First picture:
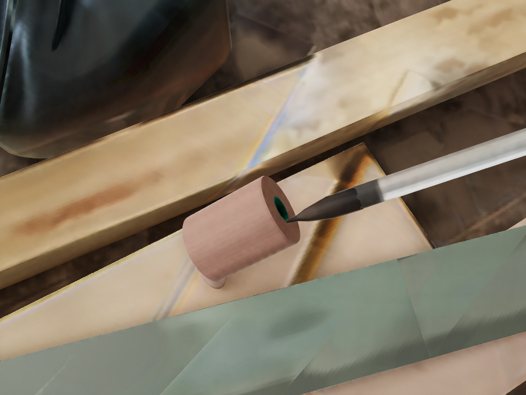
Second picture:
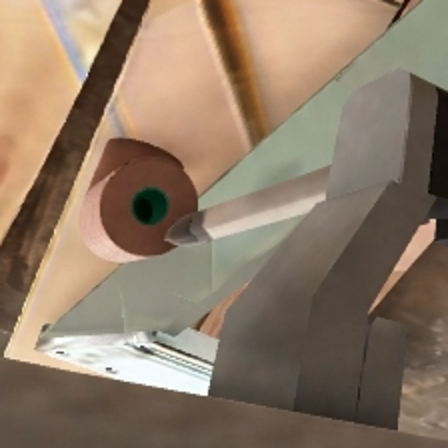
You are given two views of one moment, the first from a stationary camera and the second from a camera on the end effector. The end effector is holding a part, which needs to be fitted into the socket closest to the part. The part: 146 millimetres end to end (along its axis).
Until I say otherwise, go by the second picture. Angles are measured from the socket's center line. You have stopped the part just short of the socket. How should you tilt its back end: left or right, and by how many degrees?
Left, 8°
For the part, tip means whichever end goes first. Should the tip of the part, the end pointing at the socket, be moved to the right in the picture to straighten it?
Yes
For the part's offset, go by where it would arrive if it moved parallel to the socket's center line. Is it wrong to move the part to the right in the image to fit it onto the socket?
Yes
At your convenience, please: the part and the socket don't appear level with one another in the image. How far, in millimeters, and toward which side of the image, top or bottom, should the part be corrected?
Toward the top, 8.5 mm
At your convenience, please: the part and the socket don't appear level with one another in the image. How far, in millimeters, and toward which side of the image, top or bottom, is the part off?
Toward the bottom, 8.5 mm
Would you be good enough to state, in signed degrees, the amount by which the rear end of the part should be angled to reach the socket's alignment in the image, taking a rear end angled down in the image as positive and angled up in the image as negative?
+3°
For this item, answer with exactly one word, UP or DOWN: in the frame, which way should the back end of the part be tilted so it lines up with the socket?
DOWN
